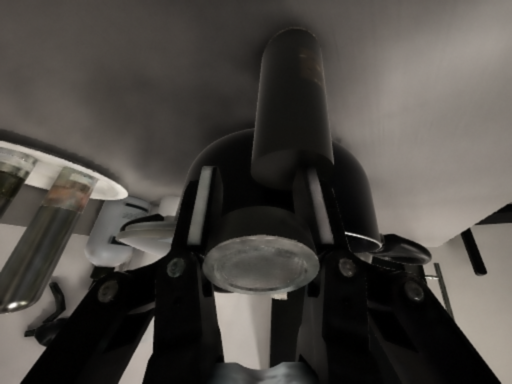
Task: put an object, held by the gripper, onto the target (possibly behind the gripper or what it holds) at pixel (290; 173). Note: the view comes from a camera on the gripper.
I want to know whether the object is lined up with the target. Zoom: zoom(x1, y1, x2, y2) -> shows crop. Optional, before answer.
zoom(110, 70, 350, 310)
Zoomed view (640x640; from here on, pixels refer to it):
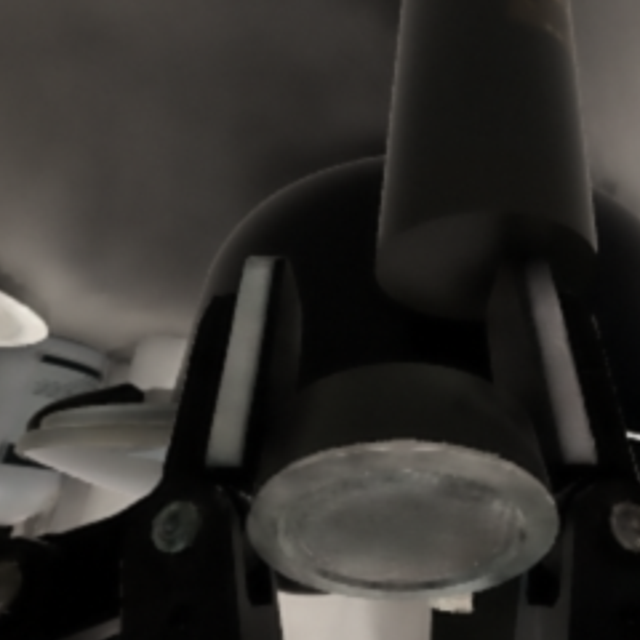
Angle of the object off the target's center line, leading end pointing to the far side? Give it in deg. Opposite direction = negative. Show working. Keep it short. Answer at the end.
If it were straight, the object would be seen about 83° from end-on
It's seen about 55° from end-on
Its rear end leans 83 - 55 = 28° to the near side, so its leading end points to the far side
So: 28
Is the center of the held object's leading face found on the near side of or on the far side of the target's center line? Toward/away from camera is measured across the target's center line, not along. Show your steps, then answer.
Leading end at [399, 457], target at [480, 277]
Gap along the axis ≈ 34.7 mm
Pushed straight on, it lands at [414, 262]
Its miss has a component of 13.1 px to the near side
Scale that way ≈ 2.71 px/mm
Offset = 13.1 / 2.71 = 4.8 mm
So: Near side
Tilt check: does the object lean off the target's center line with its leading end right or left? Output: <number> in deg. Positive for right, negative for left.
-6
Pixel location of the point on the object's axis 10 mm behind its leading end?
[400, 520]
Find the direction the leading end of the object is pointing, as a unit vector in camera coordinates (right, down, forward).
[0.01, -0.64, 0.77]
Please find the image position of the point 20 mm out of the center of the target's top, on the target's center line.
[479, 379]
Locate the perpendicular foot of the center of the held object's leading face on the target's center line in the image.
[479, 467]
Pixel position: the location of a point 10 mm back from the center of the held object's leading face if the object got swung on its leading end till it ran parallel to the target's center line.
[394, 528]
